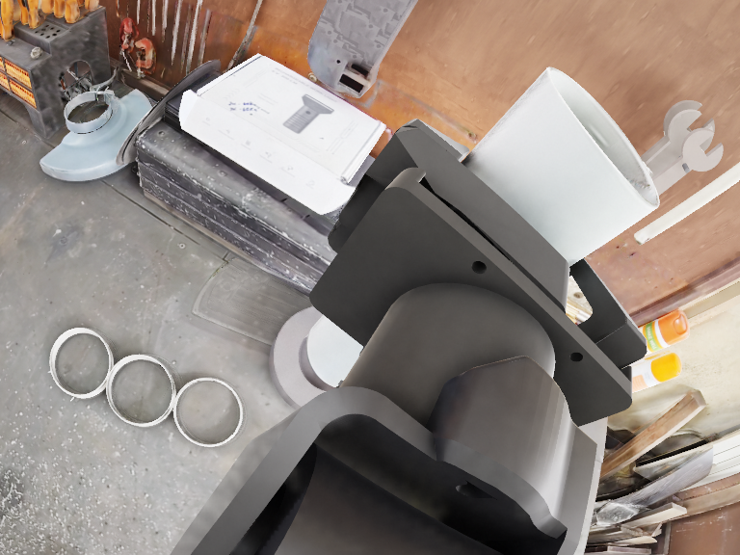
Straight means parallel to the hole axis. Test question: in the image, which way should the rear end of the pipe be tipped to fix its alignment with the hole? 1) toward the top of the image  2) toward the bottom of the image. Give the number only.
2
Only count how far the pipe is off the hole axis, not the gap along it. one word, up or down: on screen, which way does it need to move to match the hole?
up
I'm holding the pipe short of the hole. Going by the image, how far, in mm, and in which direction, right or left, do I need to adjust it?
8.5 mm, right
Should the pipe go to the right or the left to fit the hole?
It should go to the right.
